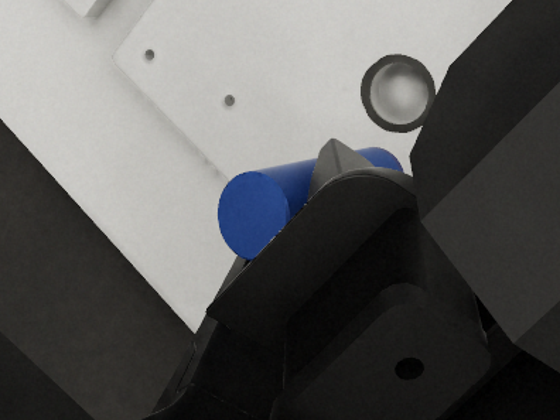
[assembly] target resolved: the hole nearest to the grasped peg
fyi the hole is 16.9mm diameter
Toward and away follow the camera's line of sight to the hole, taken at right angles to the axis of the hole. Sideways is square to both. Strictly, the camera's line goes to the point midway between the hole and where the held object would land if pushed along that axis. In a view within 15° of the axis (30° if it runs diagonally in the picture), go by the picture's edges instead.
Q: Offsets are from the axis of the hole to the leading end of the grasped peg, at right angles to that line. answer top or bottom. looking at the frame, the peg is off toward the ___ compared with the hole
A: bottom
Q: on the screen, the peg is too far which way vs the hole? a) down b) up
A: a
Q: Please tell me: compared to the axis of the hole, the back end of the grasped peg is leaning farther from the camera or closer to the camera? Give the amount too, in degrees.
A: farther, 5.4°
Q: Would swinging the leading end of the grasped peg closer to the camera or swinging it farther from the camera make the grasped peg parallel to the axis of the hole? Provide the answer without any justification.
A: farther
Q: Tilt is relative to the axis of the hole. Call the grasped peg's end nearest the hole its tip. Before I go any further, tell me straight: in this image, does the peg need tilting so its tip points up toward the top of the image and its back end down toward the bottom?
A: Yes
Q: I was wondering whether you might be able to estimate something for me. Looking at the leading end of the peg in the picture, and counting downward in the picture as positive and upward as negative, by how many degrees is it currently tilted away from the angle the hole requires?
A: +6.6°
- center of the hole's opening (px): (398, 93)
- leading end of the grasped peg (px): (375, 181)
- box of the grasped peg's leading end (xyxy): [345, 146, 406, 216]
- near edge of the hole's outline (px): (425, 80)
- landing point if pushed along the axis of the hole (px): (420, 154)
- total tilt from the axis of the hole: 8.5°
